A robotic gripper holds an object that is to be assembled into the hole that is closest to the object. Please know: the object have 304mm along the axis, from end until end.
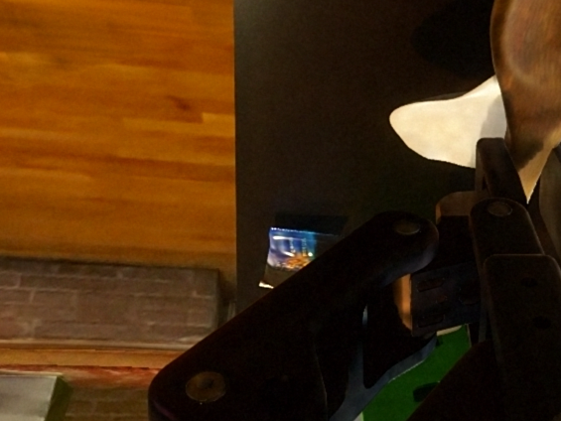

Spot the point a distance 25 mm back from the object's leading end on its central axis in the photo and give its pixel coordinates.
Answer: (443, 316)

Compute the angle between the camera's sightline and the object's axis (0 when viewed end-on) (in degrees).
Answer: 14

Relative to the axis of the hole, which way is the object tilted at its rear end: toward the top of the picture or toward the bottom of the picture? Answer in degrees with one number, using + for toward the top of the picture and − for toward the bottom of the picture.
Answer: 0

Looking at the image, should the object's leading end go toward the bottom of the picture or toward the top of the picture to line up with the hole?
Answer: up

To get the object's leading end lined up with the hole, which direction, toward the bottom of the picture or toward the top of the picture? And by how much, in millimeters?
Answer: 8 mm up

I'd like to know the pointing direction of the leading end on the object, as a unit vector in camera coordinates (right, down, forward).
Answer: [-0.06, 0.53, 0.84]

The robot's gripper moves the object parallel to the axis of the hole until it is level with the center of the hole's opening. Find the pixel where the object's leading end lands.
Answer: (421, 355)

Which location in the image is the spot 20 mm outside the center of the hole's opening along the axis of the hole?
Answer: (427, 333)

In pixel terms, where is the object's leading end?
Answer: (437, 328)

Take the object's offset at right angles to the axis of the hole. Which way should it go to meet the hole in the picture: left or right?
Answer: Right

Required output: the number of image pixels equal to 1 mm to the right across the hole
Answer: 1.6

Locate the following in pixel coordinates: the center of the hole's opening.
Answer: (423, 340)
